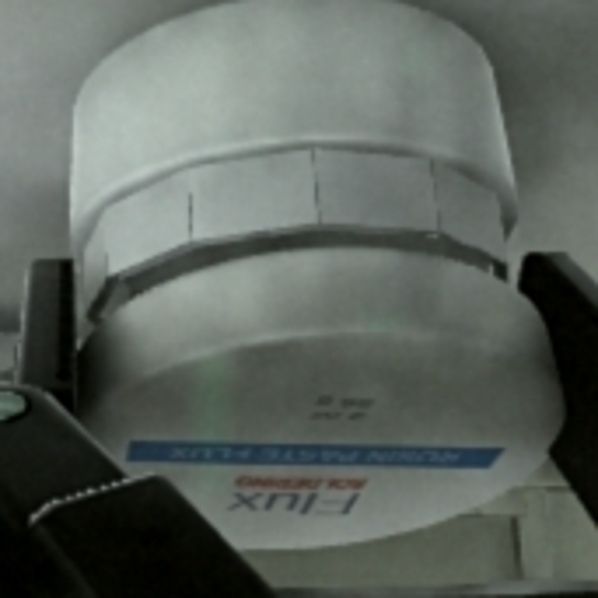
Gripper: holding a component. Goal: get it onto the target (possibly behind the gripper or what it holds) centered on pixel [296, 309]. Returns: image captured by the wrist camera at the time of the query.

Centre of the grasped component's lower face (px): (302, 377)
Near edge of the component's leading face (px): (289, 243)
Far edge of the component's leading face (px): (312, 472)
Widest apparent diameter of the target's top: 422 px
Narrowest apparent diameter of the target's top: 142 px
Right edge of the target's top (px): (513, 293)
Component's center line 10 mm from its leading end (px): (311, 444)
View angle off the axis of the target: 71°
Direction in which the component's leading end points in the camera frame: [-0.04, -0.83, 0.55]
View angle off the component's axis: 62°
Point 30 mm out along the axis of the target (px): (314, 532)
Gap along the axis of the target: 8.9 mm
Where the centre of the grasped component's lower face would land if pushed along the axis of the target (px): (297, 314)

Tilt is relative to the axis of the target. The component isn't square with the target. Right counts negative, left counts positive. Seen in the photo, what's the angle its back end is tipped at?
-2°

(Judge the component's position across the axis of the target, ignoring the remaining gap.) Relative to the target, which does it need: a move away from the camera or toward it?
toward

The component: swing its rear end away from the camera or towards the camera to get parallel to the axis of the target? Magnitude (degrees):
12° away
